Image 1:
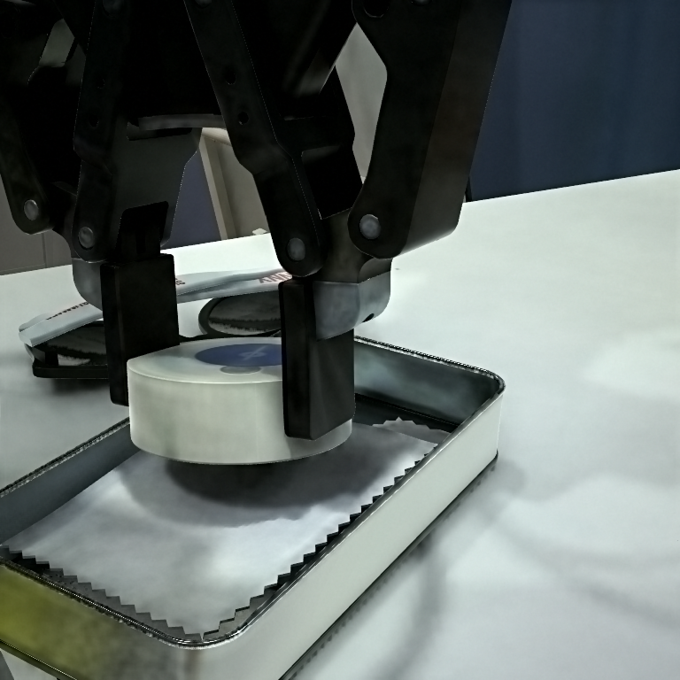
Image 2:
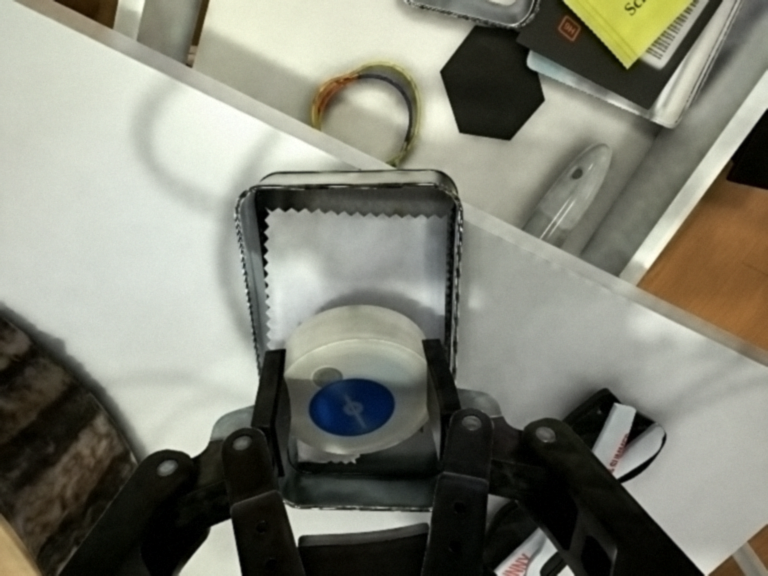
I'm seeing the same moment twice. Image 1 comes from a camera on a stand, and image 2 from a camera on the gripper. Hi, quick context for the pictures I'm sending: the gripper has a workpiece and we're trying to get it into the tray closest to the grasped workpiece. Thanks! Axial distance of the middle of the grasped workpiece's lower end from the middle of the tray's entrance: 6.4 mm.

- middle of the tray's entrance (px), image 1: (266, 441)
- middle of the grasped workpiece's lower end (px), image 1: (242, 432)
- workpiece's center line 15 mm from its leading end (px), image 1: (240, 375)
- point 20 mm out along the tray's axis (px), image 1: (266, 373)
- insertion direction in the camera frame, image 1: [-0.03, 0.92, 0.40]
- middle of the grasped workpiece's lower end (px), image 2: (356, 363)
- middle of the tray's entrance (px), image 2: (355, 373)
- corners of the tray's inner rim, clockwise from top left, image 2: (233, 189), (460, 187), (447, 511), (280, 506)
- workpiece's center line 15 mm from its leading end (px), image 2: (358, 391)
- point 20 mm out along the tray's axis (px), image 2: (349, 404)
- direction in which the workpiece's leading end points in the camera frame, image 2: [-0.10, -0.55, 0.83]
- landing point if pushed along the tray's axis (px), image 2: (357, 354)
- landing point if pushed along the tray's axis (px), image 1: (242, 454)

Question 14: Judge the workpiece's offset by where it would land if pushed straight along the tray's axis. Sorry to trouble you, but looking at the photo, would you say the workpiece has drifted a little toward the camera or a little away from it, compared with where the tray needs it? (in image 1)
toward

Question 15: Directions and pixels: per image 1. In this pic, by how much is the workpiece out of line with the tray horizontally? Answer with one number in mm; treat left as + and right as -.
+6.3 mm

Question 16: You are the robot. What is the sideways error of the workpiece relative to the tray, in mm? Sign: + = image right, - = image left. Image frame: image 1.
-6.3 mm

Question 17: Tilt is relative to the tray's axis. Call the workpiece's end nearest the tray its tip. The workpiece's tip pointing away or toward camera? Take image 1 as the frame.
toward

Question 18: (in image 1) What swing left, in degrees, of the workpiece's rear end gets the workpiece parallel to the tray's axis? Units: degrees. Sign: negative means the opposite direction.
-1

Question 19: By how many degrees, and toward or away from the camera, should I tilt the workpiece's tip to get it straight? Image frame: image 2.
8 degrees, away from the camera.

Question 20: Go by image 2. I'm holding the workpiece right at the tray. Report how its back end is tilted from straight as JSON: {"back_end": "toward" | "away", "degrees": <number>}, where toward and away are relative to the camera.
{"back_end": "away", "degrees": 8}
